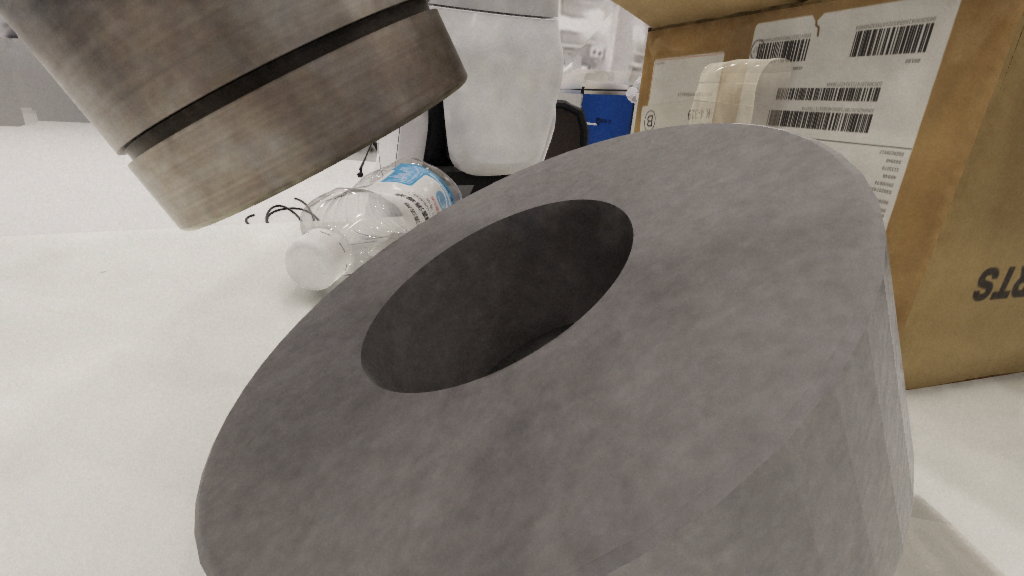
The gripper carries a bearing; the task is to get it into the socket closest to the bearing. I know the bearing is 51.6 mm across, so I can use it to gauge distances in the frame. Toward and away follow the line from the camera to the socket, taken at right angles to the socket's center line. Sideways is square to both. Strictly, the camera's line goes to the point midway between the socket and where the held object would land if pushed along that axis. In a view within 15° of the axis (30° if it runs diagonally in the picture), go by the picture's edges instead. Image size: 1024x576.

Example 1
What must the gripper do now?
Move the bearing 11 mm right and 10 mm closer to the camera. Then push it straight in.
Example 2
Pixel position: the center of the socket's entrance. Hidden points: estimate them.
(489, 280)
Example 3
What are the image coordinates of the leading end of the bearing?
(331, 149)
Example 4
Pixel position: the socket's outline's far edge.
(457, 242)
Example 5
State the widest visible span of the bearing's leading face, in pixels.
325 px
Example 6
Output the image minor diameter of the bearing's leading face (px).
25 px
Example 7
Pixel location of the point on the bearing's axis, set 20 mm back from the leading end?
(255, 27)
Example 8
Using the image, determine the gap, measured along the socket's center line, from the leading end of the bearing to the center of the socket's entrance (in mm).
31 mm
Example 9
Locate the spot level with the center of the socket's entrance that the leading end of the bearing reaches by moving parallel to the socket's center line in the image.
(427, 292)
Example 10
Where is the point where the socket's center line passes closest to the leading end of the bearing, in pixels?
(394, 119)
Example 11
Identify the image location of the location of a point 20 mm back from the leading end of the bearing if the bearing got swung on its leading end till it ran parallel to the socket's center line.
(251, 29)
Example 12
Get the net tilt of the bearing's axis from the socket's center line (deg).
2°
